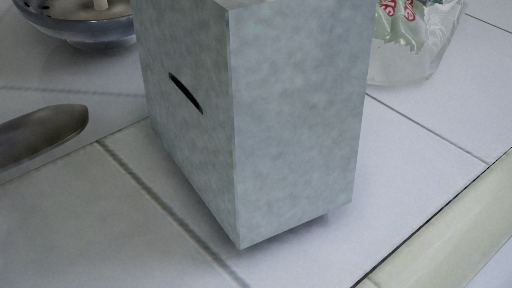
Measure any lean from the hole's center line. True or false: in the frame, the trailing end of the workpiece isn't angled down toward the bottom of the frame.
False
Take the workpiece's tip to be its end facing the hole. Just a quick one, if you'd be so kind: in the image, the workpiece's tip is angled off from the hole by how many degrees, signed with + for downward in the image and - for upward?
-9°
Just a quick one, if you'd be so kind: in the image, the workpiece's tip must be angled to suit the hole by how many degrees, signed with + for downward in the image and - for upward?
+9°
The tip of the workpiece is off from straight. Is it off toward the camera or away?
away
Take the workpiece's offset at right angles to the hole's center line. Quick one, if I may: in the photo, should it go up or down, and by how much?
Down, 2.7 mm
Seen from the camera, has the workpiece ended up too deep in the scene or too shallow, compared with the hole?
Too deep
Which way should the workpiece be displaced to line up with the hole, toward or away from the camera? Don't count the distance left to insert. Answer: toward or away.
toward
